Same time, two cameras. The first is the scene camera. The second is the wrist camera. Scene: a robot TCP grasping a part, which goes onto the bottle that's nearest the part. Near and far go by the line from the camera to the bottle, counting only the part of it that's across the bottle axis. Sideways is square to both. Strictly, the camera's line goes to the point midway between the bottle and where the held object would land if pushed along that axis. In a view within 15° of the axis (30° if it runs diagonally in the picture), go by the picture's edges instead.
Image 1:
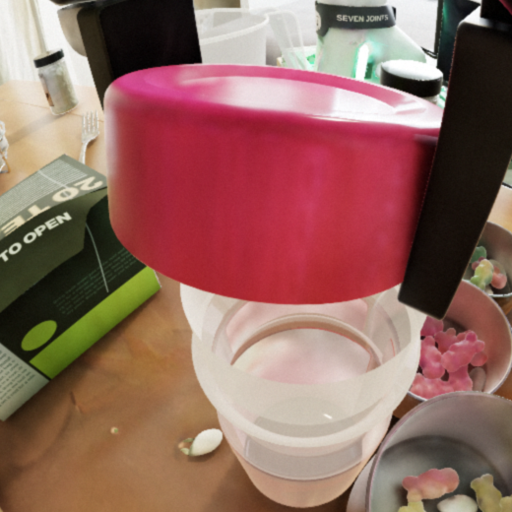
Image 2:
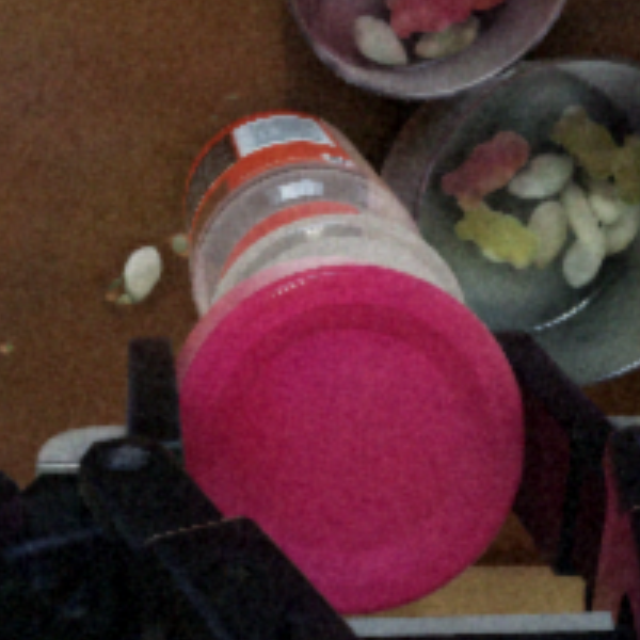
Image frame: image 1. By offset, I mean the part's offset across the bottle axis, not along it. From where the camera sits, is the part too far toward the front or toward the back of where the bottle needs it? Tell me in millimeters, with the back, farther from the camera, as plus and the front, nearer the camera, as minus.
+5 mm
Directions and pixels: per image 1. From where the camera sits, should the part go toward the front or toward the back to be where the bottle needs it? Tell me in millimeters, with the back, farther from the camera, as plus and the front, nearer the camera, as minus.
-5 mm
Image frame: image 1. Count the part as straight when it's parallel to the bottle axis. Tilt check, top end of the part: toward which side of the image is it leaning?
Right
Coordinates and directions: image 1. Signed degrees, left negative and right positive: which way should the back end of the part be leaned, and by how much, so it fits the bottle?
-10°
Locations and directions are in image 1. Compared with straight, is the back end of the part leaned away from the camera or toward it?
Away from the camera
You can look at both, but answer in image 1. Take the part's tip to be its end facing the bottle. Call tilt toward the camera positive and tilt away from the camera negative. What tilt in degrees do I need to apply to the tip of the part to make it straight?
-13°
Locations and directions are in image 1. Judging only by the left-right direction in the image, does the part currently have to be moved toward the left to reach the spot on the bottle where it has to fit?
No
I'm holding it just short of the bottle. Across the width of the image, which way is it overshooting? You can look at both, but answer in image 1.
To the left.
